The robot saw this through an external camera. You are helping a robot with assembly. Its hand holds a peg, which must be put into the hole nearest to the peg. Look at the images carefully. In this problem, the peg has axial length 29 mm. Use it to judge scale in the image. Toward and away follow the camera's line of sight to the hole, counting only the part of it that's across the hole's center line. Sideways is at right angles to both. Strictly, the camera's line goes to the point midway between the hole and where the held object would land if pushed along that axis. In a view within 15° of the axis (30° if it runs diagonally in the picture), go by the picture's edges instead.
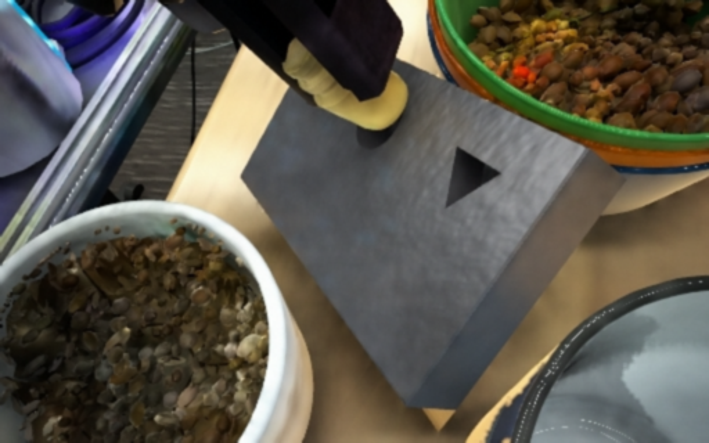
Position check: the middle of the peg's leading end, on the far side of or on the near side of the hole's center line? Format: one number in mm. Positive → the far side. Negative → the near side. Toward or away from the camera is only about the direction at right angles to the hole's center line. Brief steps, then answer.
Leading end at (388, 105), hole at (379, 117)
Gap along the axis ≈ 2.5 mm
Pushed straight in, it lands at (395, 109)
Its miss has a component of 9.7 px to the near side
Scale that way ≈ 2.44 px/mm
Offset = 9.7 / 2.44 = 4.0 mm
Answer: -4.0
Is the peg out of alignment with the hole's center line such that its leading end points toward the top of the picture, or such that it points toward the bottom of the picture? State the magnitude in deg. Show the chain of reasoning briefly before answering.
Leading end at (388, 105)
20 mm back along its center line: (326, 70)
If it were straight, that would be at (327, 67)
The difference has a component of 3.2 px toward the bottom of the picture
At about 4.69 px/mm, that's 3.2 / 4.69 = 0.7 mm
Its rear end leans asin(0.7 / 20) = 2° that way, so its leading end points toward the top of the picture
Answer: up, 2 degrees
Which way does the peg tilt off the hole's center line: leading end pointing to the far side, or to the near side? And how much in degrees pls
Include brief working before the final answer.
If it were straight, the peg would be seen about 53° from end-on
It's seen about 51° from end-on
Its rear end leans 53 - 51 = 2° to the near side, so its leading end points to the far side
Answer: far side, 2 degrees
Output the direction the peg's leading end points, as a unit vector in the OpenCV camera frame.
[0.72, 0.23, 0.65]
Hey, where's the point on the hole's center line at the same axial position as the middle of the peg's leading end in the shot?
(372, 113)
